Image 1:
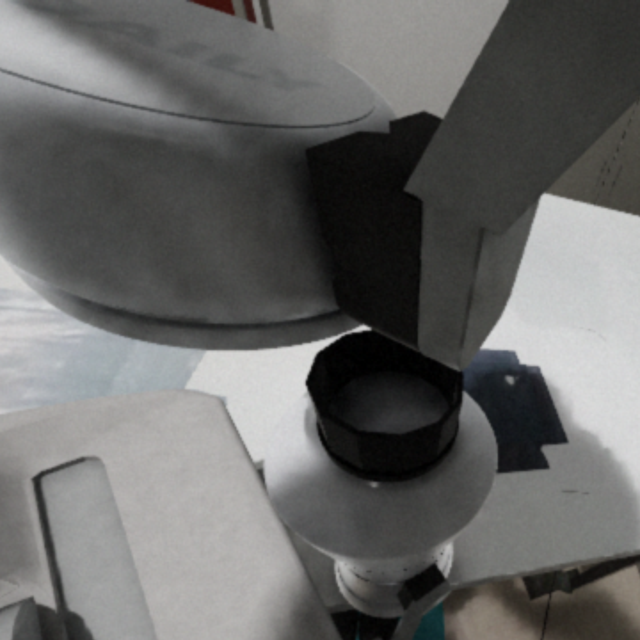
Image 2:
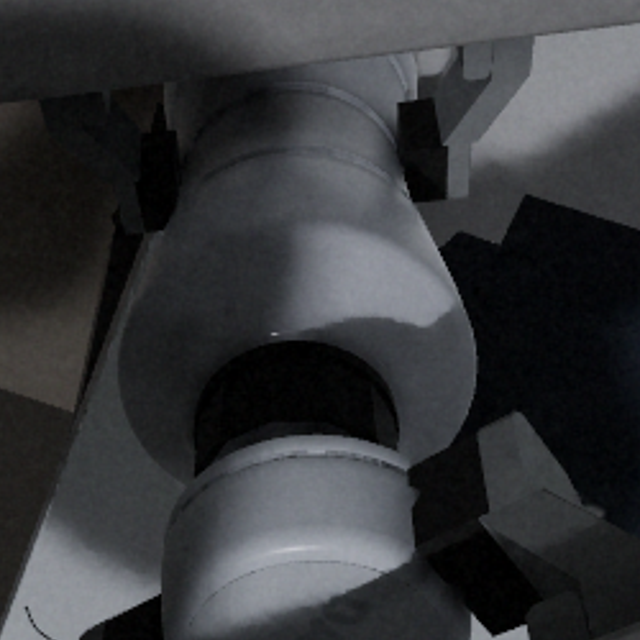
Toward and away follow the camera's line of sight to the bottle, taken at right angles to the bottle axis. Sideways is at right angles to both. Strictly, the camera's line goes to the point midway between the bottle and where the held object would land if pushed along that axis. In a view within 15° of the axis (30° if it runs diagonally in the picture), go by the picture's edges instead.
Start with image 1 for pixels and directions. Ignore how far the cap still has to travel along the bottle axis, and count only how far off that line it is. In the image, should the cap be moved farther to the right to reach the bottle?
Yes
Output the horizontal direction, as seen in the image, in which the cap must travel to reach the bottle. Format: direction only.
right
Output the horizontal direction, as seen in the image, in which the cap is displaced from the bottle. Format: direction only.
left
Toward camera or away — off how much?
2.4 mm toward the camera.
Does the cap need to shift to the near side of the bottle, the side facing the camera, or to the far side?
far
